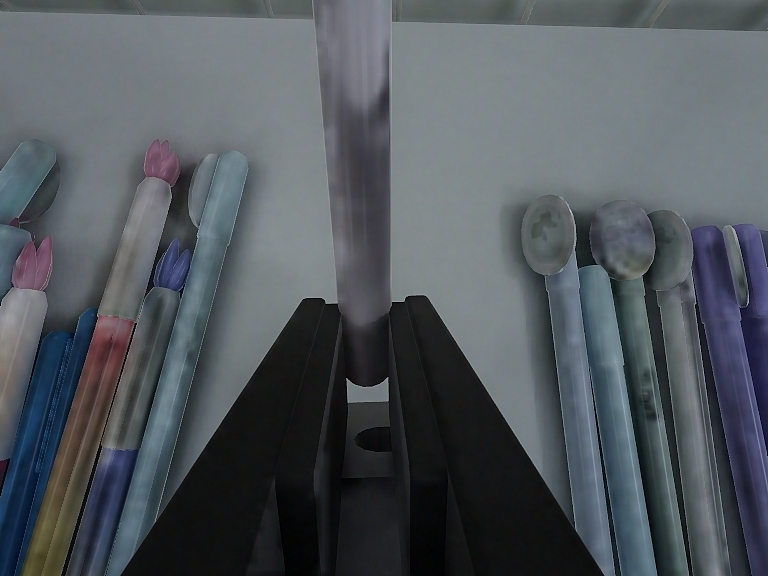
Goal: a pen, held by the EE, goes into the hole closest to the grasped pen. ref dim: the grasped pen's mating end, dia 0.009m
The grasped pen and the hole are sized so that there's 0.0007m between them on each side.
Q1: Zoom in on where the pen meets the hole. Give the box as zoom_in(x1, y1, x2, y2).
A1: zoom_in(210, 210, 540, 540)
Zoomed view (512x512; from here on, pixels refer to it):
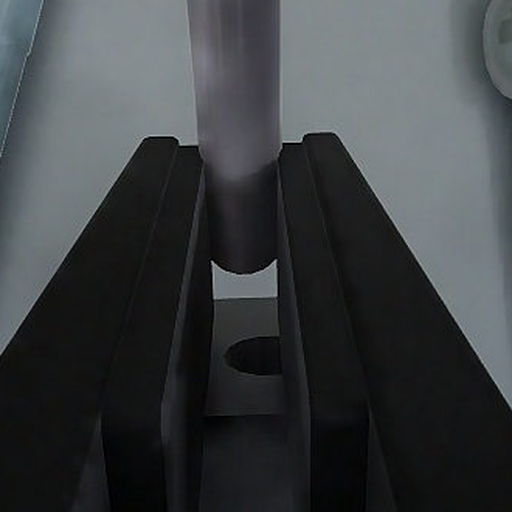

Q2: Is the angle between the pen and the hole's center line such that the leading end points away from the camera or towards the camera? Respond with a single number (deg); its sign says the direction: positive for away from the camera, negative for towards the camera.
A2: +25

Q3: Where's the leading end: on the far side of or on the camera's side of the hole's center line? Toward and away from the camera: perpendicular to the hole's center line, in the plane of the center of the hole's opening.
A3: far side

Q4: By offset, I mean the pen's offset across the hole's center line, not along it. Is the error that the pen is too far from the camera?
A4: Yes
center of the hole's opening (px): (269, 354)
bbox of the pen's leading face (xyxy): [208, 231, 281, 279]
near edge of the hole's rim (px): (270, 375)
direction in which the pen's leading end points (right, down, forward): [0.01, 0.88, 0.48]
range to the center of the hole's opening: 7.6 cm
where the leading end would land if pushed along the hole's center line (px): (247, 338)
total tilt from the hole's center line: 25 degrees
